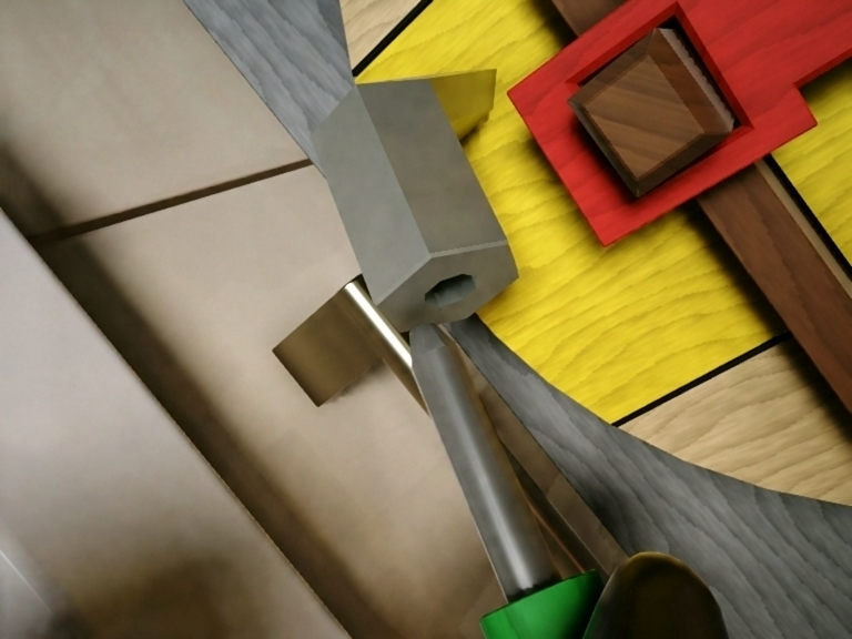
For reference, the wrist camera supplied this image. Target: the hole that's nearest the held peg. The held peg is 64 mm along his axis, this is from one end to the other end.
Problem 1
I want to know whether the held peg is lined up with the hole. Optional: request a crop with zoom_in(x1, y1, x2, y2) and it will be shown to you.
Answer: zoom_in(260, 170, 620, 530)
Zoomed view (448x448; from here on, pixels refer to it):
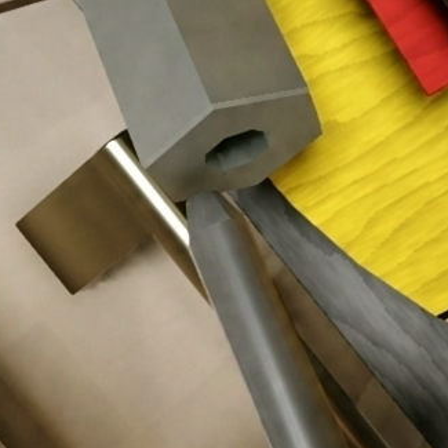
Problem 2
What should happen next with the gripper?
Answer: Shift the held peg 6 mm right and 4 mm closer to the camera. Then push it straight in.
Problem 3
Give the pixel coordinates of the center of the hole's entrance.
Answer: (237, 150)
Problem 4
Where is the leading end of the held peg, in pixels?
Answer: (201, 197)
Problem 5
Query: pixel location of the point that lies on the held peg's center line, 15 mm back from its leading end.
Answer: (251, 314)
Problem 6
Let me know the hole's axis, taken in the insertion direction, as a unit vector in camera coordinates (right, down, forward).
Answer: [-0.35, -0.84, 0.41]
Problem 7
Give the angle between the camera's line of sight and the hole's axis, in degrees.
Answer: 64
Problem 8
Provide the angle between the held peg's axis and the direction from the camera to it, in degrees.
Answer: 67
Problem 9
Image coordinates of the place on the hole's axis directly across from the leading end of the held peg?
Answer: (244, 165)
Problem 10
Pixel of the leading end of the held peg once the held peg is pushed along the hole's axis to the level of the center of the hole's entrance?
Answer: (195, 183)
